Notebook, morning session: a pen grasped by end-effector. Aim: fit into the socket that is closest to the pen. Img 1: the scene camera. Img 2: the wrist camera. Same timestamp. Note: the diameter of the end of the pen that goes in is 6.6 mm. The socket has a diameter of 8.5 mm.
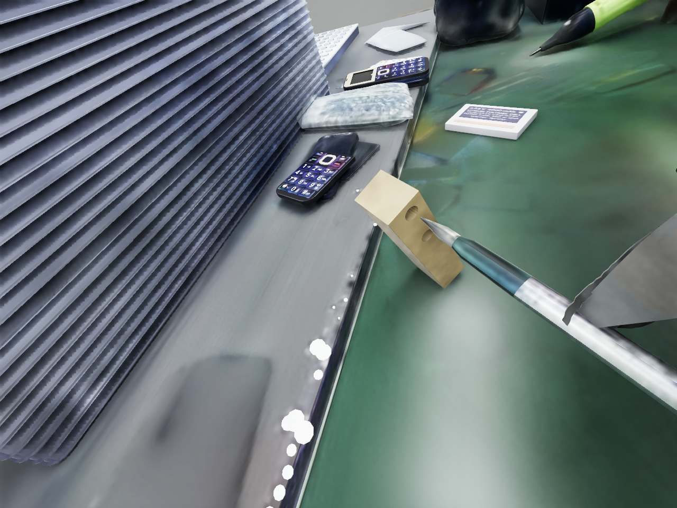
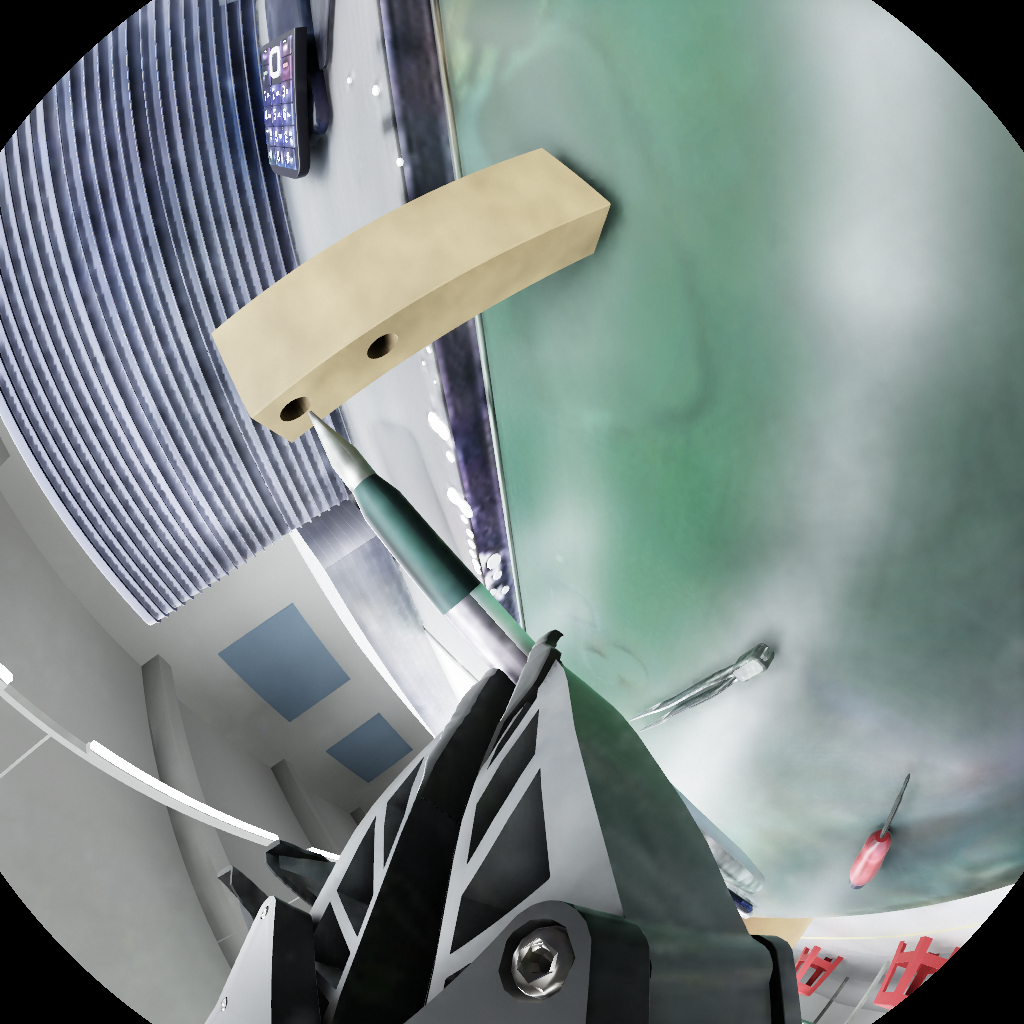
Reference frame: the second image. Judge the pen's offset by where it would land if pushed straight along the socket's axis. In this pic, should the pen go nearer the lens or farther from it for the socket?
Farther
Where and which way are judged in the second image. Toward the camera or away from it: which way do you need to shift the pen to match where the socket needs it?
Away
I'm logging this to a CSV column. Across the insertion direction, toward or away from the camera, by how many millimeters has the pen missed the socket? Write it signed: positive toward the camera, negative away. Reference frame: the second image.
1.8
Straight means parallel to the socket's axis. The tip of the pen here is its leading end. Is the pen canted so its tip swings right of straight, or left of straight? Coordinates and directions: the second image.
Left
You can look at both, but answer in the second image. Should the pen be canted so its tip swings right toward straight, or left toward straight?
Right
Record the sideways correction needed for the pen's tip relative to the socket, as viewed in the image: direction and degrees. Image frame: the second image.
Right, 5°
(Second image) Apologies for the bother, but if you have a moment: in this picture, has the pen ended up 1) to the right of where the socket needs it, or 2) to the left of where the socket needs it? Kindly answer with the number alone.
1
